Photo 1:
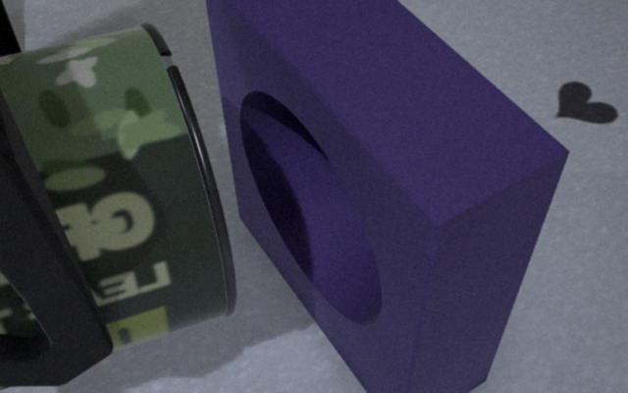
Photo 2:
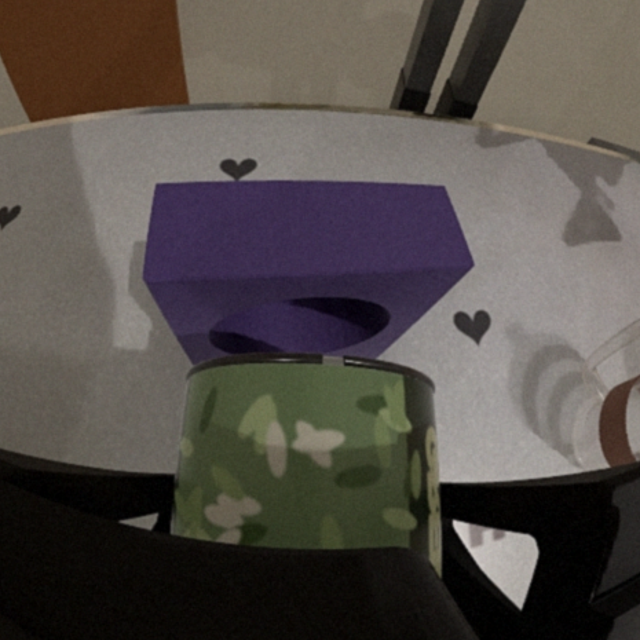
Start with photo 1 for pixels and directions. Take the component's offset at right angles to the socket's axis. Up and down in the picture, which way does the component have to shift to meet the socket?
Down
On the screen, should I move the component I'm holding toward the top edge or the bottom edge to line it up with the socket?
bottom
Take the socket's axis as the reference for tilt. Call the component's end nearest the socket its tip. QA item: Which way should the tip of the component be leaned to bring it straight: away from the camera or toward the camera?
The tip should be leaned 3° away from the camera.
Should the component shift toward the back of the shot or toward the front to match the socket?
Toward the back
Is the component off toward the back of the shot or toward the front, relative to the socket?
Toward the front
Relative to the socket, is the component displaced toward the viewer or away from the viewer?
Toward the viewer
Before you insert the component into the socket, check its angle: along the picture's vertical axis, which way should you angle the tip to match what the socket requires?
Up
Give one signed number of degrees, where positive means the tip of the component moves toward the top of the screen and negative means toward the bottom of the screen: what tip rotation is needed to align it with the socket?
10
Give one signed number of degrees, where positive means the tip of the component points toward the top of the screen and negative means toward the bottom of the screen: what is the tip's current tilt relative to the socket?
-10
